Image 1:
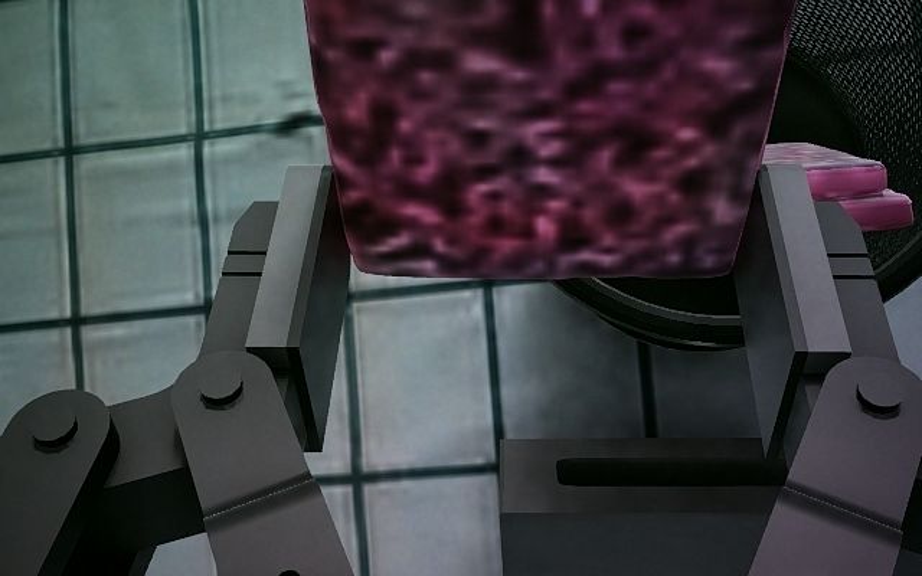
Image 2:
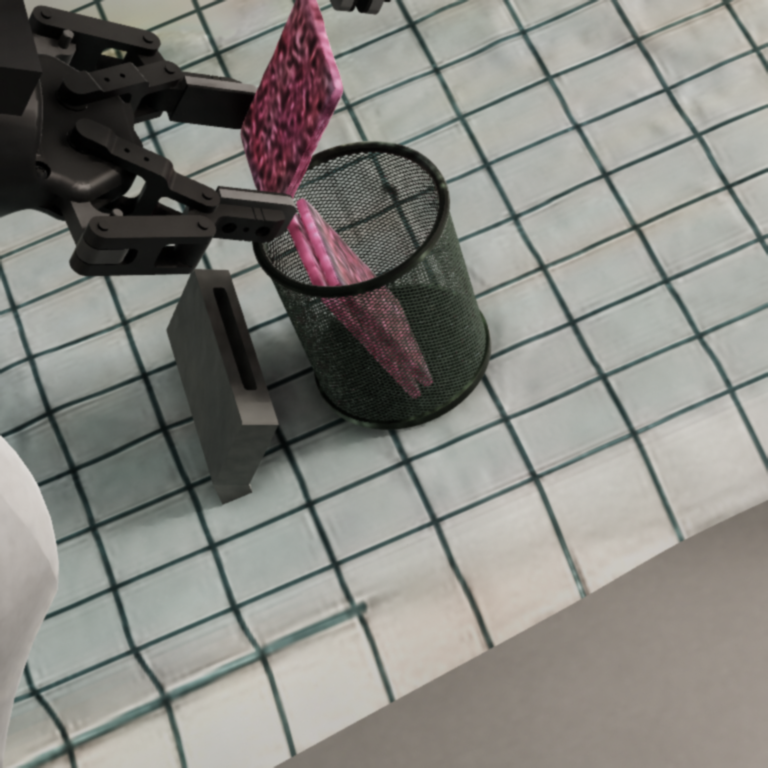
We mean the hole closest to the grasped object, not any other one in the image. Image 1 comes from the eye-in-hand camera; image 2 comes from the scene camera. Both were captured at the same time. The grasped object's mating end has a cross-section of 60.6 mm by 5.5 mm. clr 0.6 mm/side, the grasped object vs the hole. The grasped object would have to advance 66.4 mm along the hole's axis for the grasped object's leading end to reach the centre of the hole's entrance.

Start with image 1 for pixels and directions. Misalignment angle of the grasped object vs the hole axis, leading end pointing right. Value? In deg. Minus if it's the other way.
-1
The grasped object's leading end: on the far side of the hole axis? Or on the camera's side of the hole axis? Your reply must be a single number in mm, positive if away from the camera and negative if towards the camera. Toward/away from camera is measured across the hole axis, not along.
-7.3
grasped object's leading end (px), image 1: (542,271)
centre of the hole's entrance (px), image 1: (708,471)
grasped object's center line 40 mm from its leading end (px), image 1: (545,75)
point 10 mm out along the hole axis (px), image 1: (713,446)
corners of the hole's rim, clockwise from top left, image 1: (555,457), (858,457), (865,486), (556,486)
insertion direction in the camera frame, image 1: [0.06, 0.63, 0.77]
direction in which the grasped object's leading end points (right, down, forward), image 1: [0.05, 0.63, 0.78]
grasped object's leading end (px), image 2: (257,182)
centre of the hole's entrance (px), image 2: (234,338)
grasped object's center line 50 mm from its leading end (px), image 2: (293,103)
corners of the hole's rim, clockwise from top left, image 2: (211,287), (225,287), (258,390), (244,390)
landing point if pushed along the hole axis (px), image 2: (213,282)
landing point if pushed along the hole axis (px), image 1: (542,479)
